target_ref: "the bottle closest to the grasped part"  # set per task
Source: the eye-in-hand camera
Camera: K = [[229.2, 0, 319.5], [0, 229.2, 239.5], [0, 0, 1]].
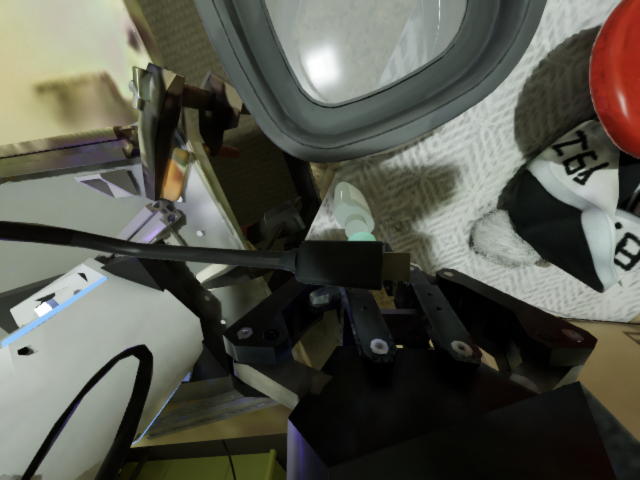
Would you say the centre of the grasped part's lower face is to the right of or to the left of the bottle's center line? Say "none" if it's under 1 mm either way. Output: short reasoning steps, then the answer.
Leading end at (361, 242), bottle at (356, 230)
Gap along the axis ≈ 5.4 mm
Pushed straight on, it lands at (360, 239)
Its miss has a component of 2.4 px right
Scale that way ≈ 1.29 px/mm
Offset = 2.4 / 1.29 = 1.9 mm
Answer: right
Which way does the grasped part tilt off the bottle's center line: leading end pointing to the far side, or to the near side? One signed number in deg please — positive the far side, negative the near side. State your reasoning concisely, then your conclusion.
Leading end at (361, 242)
10 mm back along its center line: (363, 251)
If it were straight, that would be at (362, 248)
The difference has a component of 3.2 px to the far side
At about 1.18 px/mm, that's 3.2 / 1.18 = 2.7 mm
Its rear end leans asin(2.7 / 10) = 16° that way, so its leading end points to the near side
Answer: -16
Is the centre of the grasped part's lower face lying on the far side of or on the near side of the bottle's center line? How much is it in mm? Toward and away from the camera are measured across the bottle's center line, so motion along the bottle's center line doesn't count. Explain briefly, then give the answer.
Leading end at (361, 242), bottle at (356, 230)
Gap along the axis ≈ 5.4 mm
Pushed straight on, it lands at (360, 239)
Its miss has a component of 9.7 px to the far side
Scale that way ≈ 1.14 px/mm
Offset = 9.7 / 1.14 = 8.5 mm
Answer: far side, 8.5 mm
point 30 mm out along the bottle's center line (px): (359, 249)
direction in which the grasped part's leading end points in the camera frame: [0.00, -0.67, 0.74]
